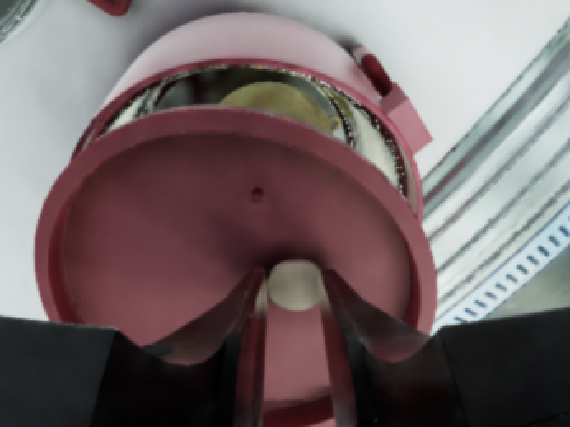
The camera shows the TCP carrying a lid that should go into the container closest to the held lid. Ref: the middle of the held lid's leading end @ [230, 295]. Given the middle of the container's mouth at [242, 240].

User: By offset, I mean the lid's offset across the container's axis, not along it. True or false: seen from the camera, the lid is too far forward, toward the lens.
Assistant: False

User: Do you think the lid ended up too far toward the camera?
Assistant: No

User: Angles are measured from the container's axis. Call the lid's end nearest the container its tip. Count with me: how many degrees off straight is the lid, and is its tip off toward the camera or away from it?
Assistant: 11 degrees, away from the camera.

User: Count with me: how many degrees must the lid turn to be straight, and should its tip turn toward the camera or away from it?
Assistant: 11 degrees, toward the camera.
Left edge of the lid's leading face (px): [69, 272]
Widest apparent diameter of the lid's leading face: 344 px
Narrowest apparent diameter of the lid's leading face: 281 px
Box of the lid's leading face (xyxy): [67, 120, 408, 406]
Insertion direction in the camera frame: [-0.13, -0.51, 0.85]
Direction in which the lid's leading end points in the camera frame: [-0.04, -0.32, 0.95]
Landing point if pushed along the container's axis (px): [231, 261]
